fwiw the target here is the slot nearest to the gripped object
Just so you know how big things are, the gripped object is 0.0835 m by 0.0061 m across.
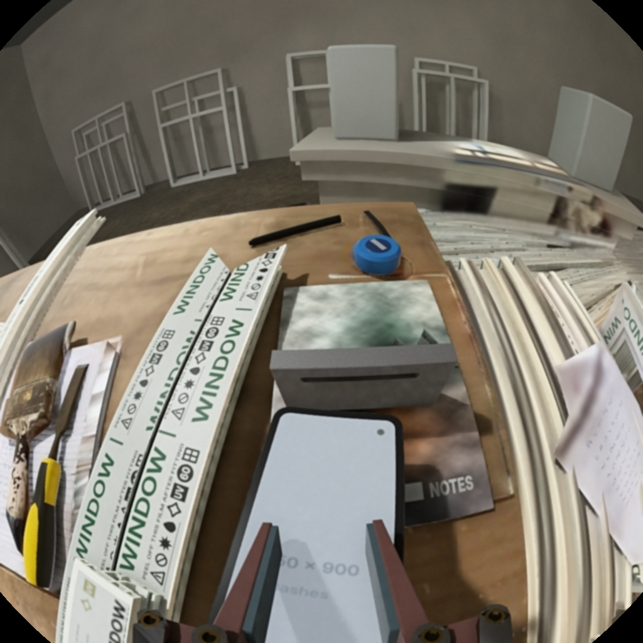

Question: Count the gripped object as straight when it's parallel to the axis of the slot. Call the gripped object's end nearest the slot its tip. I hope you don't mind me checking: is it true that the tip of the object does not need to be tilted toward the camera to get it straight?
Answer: No

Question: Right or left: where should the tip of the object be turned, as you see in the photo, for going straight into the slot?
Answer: left

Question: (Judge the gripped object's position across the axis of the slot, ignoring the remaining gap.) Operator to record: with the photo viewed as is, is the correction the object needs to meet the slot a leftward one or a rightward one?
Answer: Rightward

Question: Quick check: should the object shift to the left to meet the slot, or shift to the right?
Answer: It should shift to the right.
